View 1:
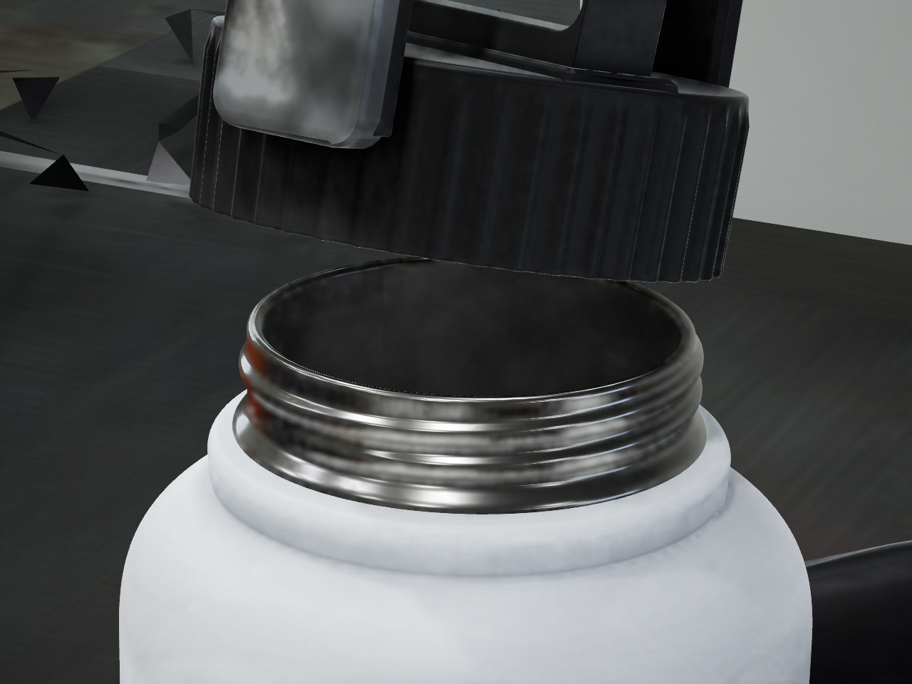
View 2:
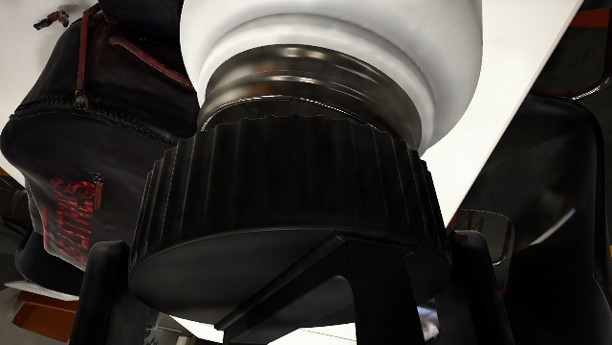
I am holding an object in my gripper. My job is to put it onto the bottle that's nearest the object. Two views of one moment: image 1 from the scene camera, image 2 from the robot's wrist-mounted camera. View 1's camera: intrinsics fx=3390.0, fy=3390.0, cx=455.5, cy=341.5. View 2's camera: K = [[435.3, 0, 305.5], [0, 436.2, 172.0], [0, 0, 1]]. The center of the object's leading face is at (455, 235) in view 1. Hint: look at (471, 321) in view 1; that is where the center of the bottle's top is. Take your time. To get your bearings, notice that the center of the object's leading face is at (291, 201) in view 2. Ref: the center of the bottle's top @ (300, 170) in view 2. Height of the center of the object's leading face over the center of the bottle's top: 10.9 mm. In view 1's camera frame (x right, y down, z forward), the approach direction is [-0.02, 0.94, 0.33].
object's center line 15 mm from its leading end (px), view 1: (473, 119)
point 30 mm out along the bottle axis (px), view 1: (477, 94)
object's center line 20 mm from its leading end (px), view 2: (292, 280)
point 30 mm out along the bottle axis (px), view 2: (273, 278)
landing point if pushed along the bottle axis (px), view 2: (300, 164)
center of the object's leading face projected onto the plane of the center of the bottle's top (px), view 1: (453, 317)

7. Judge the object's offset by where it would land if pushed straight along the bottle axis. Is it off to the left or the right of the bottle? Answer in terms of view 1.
left

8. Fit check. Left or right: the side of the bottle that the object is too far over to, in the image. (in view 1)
Left

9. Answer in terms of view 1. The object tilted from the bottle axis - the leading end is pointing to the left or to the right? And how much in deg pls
7.1° left

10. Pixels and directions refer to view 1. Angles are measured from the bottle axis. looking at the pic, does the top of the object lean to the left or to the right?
right

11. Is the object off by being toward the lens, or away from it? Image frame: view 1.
Away from the lens, 1.5 mm.

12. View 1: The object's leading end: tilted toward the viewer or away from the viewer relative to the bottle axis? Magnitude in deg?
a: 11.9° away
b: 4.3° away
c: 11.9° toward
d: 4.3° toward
c

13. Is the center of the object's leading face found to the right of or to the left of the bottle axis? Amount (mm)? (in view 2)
0.4 mm left

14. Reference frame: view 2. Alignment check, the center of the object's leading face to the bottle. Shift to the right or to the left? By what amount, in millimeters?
0.4 mm right

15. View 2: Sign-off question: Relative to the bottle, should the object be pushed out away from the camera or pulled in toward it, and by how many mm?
Out away from the camera, 2.7 mm

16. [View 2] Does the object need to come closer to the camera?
No.
